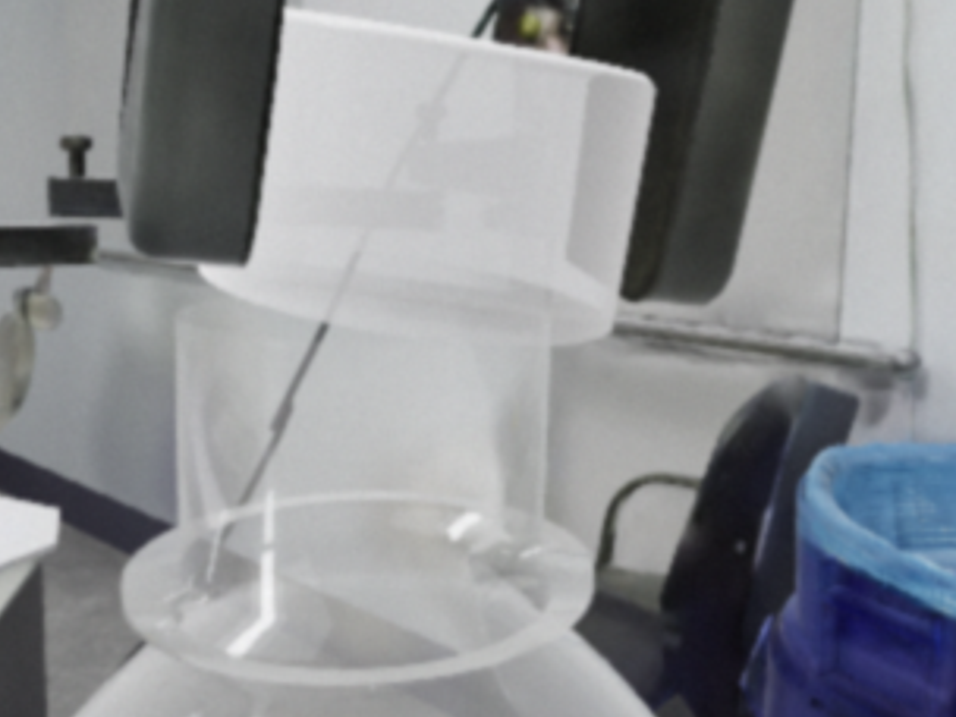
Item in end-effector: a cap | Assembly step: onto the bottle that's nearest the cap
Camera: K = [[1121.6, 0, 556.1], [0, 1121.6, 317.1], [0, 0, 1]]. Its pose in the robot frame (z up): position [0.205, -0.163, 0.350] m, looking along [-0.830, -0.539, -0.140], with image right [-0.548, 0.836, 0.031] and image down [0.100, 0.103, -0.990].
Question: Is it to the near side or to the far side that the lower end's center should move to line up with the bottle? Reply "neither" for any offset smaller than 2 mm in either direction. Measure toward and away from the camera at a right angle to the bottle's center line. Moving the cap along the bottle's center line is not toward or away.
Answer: near side

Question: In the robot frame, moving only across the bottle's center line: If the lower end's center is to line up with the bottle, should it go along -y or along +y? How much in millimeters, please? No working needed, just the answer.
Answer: 1 mm -y

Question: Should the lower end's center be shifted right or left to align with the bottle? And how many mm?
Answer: 3 mm left

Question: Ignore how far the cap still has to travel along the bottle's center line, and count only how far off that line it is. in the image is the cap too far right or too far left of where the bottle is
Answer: too far right

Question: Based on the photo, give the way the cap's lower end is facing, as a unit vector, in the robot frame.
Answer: [0.03, -0.14, -0.99]

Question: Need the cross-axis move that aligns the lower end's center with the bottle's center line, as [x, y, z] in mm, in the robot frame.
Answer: [3.9, -0.6, 0.0]

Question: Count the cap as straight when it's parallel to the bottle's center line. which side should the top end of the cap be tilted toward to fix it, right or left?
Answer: left

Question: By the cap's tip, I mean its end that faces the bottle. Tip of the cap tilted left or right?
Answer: Left

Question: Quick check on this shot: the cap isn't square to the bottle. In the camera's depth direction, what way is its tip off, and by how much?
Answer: Away from the camera, 4°

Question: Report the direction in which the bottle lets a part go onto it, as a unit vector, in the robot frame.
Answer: [0.00, 0.00, -1.00]
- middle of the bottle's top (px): [366, 552]
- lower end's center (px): [411, 290]
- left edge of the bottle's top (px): [125, 557]
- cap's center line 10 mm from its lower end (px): [431, 153]
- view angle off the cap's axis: 79°
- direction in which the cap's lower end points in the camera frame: [-0.17, 0.97, 0.19]
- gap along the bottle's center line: 19 mm
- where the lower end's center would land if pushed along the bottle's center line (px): [408, 539]
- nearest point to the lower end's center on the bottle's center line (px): [368, 294]
